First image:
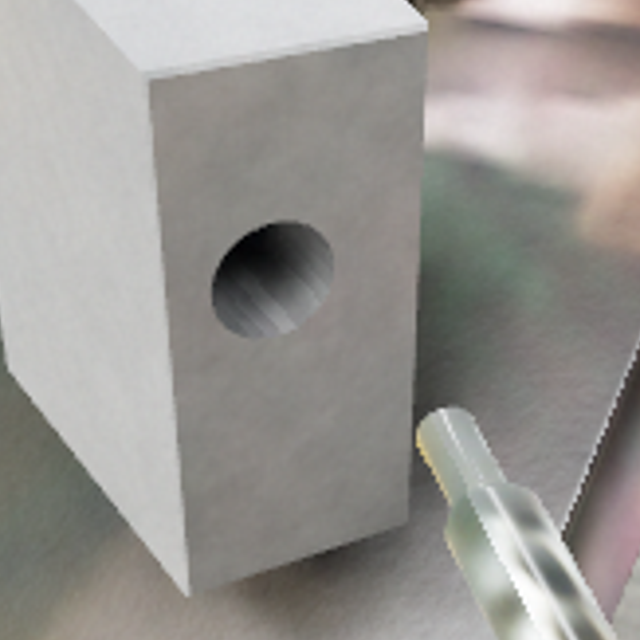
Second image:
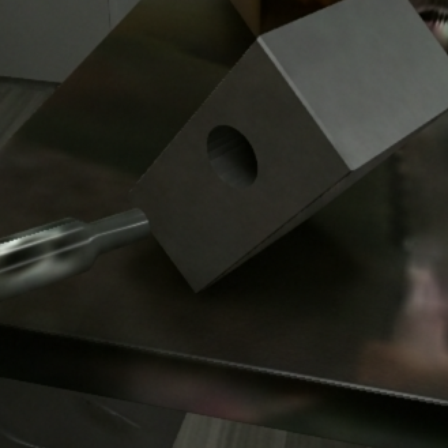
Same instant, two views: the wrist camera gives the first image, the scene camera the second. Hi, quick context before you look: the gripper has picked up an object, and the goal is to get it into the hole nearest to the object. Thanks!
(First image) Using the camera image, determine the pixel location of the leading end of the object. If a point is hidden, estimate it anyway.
(444, 430)

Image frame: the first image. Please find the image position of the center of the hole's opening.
(273, 281)

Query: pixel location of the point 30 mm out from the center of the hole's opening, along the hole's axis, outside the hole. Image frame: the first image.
(428, 454)

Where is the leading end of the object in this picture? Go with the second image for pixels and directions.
(141, 223)

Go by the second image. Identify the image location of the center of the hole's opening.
(231, 157)

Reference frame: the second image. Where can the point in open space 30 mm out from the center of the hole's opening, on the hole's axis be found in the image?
(123, 217)

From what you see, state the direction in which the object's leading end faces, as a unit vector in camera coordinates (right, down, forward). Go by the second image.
[0.76, -0.32, 0.57]

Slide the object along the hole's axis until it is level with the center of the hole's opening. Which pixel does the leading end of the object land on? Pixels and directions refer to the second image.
(241, 166)

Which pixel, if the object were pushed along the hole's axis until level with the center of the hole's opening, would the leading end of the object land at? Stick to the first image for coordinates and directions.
(298, 267)

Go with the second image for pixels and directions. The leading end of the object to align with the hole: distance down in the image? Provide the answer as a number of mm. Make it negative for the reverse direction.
-2.6

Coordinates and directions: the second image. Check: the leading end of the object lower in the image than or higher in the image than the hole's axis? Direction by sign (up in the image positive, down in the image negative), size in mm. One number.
-2.6

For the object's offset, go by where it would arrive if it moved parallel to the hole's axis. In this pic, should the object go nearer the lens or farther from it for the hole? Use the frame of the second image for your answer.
Farther

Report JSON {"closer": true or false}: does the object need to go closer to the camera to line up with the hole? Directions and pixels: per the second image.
{"closer": false}

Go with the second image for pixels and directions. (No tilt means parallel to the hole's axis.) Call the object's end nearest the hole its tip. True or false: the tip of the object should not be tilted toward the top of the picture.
False

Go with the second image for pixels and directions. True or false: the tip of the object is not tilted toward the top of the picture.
True

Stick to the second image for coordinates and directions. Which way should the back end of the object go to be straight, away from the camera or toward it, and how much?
Toward the camera, 6 degrees.

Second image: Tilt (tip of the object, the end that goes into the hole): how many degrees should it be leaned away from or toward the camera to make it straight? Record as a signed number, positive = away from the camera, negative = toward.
6°
